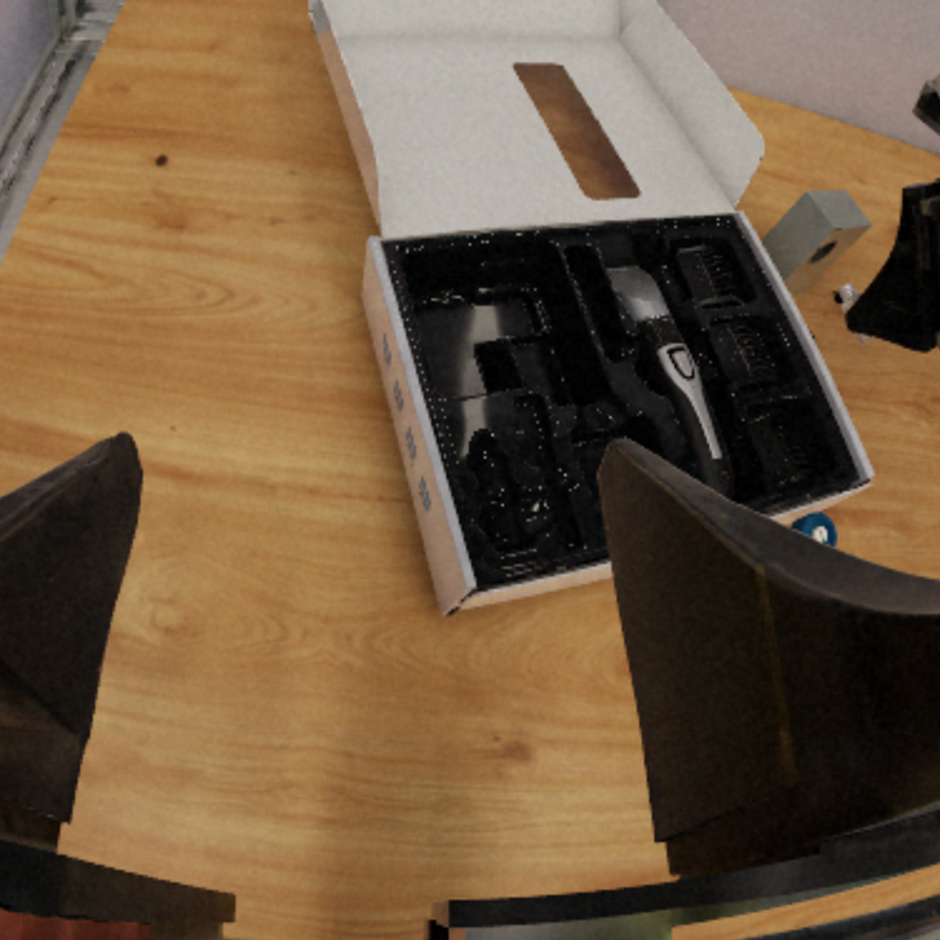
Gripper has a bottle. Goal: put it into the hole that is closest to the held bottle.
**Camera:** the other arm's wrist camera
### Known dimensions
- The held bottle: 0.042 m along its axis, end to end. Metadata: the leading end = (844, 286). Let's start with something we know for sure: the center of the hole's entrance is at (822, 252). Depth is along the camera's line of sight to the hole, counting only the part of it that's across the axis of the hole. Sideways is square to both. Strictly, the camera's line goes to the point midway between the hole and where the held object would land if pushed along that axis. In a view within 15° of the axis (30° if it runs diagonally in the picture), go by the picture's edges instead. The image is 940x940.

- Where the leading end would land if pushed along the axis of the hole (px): (819, 250)

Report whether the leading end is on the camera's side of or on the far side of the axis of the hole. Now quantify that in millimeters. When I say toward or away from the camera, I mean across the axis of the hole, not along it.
Can't tell exactly from this view: somewhere between 27.0 mm to the camera's side and 3.0 mm to the far side. A closer look or another angle would help.
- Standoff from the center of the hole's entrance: 31.7 mm
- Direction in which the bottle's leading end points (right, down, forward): [-0.37, -0.86, 0.34]
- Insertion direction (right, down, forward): [-0.38, -0.81, 0.44]
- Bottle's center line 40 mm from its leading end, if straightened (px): (876, 332)
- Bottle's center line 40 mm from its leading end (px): (872, 335)
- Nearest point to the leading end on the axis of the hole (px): (847, 287)

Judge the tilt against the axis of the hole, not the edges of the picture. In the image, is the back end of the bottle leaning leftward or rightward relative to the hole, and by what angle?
Leftward, 5°
